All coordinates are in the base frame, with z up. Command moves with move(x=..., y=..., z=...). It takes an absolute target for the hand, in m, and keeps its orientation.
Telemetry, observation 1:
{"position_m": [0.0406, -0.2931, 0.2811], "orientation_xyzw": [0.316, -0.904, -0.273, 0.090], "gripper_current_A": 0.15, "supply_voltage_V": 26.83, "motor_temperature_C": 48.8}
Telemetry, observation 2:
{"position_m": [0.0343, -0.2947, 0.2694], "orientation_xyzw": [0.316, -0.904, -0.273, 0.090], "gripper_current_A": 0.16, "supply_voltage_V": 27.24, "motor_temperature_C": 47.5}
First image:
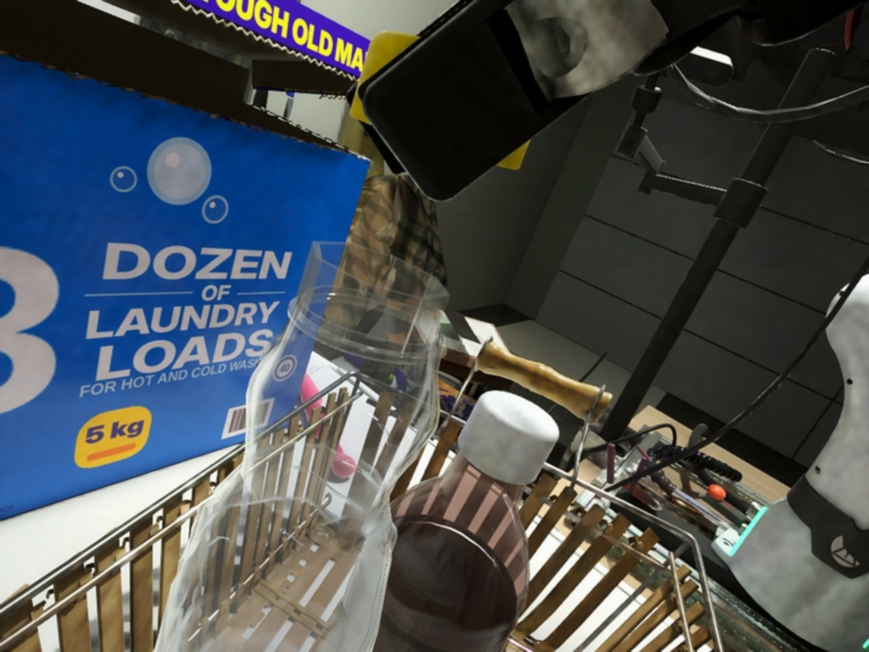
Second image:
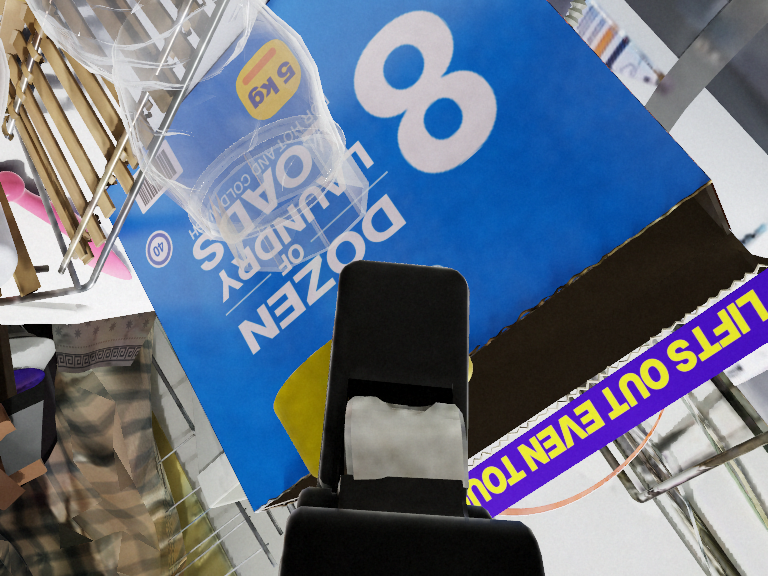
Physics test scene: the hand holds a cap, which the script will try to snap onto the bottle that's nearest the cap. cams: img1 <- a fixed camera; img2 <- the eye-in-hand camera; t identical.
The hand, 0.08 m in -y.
move(x=0.0343, y=-0.3747, z=0.2694)

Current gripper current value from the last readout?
0.16 A

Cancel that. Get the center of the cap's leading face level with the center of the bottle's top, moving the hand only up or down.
move(x=0.0343, y=-0.2947, z=0.2429)
